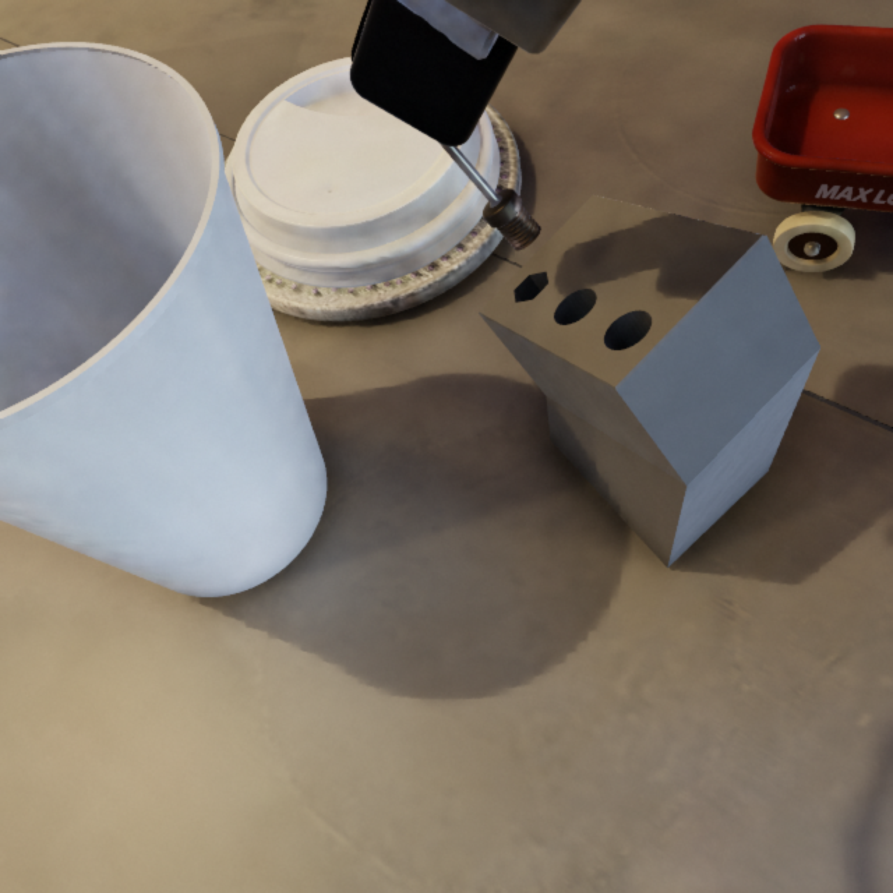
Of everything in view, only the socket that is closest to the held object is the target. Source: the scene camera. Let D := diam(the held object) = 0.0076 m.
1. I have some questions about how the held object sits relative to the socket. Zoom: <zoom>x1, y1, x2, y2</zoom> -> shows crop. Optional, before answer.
<zoom>430, 100, 690, 360</zoom>
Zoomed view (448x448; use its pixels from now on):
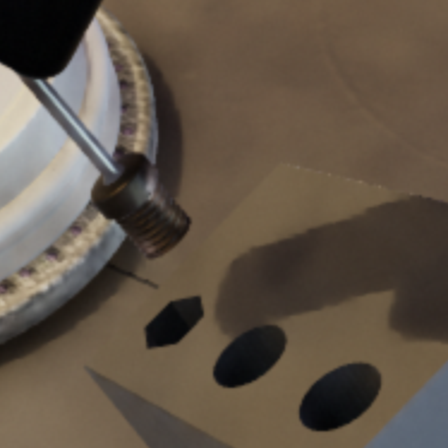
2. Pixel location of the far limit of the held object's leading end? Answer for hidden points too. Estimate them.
(160, 227)
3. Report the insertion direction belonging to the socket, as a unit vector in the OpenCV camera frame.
[0.58, 0.58, 0.57]
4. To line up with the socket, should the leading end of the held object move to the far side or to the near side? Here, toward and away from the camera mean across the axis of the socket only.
near side
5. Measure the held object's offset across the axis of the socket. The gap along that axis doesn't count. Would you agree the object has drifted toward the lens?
No
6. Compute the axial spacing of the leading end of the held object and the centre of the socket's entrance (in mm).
16.0 mm
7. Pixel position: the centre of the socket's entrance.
(249, 356)
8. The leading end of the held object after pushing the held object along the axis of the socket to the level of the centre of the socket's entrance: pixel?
(237, 335)
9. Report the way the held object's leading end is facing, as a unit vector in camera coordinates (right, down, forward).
[0.65, 0.58, 0.50]
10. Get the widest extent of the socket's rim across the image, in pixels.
85 px
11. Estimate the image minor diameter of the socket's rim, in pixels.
45 px
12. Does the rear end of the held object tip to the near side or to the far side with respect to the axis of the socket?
far side
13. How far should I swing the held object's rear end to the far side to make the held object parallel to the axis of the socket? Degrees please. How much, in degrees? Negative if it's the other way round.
-4
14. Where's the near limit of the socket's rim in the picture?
(263, 375)
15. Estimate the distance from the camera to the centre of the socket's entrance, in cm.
16.8 cm
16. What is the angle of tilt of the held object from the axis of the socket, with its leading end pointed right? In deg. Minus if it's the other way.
+4
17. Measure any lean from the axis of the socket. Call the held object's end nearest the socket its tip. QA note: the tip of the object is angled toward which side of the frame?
Right
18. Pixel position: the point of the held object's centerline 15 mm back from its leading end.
(83, 138)
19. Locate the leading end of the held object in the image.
(167, 237)
